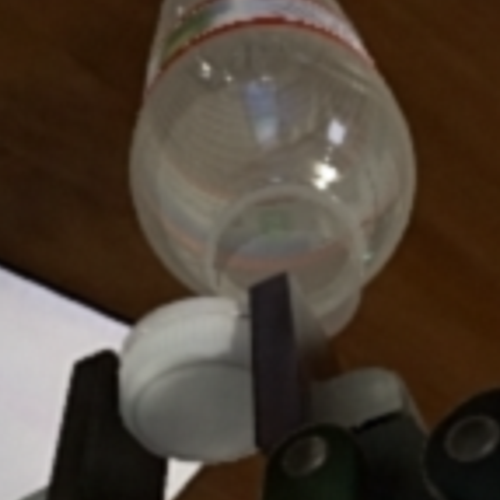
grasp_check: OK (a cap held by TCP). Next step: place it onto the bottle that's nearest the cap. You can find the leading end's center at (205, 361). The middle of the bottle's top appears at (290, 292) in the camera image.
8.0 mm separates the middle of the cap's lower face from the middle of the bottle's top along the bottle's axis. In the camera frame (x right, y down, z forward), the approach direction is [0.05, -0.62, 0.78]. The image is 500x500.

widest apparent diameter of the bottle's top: 145 px
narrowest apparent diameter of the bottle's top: 120 px
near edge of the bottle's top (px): (289, 228)
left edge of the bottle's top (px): (217, 296)
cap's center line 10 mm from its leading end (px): (208, 406)
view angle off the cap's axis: 46°
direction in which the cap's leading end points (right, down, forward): [-0.01, -0.71, 0.71]
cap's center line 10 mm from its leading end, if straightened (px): (204, 401)
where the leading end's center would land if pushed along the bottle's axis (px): (205, 332)

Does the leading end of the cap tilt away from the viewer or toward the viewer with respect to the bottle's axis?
toward

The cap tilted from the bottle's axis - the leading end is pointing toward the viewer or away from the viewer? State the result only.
toward

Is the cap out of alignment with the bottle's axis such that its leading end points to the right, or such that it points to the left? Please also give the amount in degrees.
3° left

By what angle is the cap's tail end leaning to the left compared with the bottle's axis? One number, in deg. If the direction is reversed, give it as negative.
-3

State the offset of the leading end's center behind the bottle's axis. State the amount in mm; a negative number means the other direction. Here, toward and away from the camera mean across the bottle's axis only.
+7.5

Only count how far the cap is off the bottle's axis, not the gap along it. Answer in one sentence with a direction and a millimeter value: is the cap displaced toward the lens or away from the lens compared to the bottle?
It is displaced 7.5 mm away from the lens.
